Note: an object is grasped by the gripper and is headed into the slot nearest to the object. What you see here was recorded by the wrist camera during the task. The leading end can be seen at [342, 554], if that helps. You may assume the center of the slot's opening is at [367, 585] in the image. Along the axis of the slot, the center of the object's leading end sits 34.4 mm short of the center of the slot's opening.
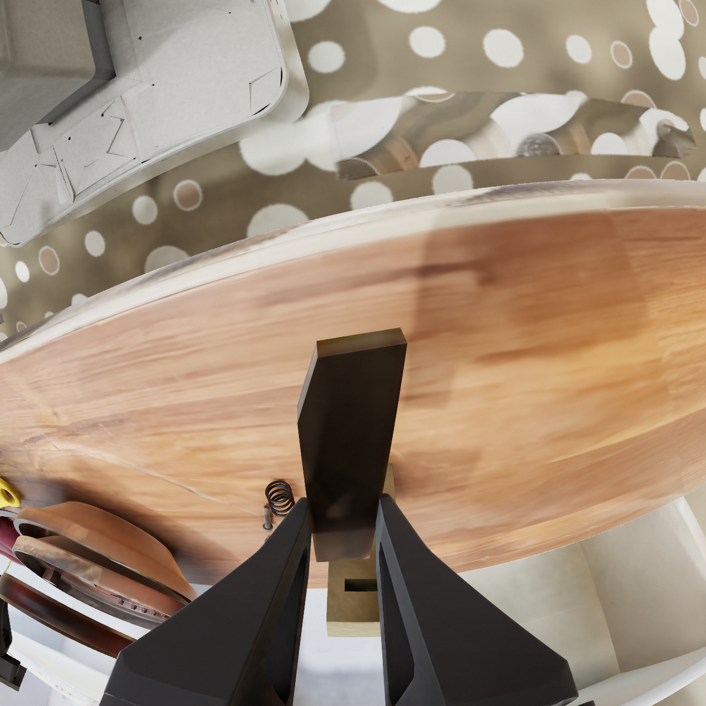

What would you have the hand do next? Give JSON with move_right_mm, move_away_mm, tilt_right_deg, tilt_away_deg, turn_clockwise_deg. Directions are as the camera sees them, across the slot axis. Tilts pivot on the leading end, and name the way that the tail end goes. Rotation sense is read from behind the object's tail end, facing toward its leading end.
{"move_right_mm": 12.9, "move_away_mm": -0.3, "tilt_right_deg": 1, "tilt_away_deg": -1, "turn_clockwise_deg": 7}

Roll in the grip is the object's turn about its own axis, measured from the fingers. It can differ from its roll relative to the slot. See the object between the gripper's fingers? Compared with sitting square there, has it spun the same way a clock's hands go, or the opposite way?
It has spun the opposite way to a clock's hands, by 7°.

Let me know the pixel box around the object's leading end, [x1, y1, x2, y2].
[315, 545, 369, 562]

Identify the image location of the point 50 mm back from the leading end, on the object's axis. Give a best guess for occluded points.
[344, 485]

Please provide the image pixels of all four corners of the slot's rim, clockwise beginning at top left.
[344, 578], [390, 578], [391, 591], [344, 591]

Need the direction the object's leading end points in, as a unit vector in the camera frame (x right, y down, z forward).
[-0.04, 0.83, 0.56]

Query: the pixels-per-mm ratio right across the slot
2.1

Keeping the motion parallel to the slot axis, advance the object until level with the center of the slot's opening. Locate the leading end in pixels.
[340, 580]

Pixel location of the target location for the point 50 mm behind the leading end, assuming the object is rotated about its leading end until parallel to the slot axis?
[346, 486]
